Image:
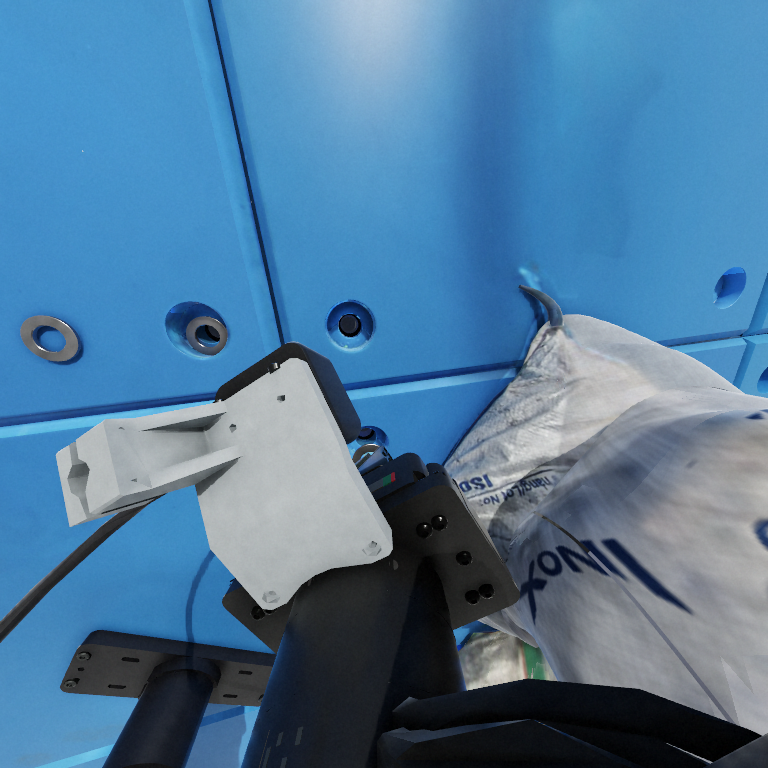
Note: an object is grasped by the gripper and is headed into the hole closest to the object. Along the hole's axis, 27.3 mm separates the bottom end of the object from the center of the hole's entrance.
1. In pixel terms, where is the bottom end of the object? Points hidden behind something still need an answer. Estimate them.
[370, 460]

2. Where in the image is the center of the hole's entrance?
[367, 445]

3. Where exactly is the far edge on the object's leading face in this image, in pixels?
[373, 477]

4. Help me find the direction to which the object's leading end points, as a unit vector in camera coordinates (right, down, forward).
[-0.09, -0.11, 0.99]

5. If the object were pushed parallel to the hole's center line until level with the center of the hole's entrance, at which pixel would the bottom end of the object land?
[367, 443]

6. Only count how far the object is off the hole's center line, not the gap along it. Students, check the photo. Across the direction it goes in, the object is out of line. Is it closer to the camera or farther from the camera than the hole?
Closer

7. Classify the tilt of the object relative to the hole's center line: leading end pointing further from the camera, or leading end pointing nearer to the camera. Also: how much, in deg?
Further, 10°

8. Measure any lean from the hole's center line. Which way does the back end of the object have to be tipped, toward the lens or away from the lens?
Away from the lens

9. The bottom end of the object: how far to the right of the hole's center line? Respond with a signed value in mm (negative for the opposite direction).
-0.2
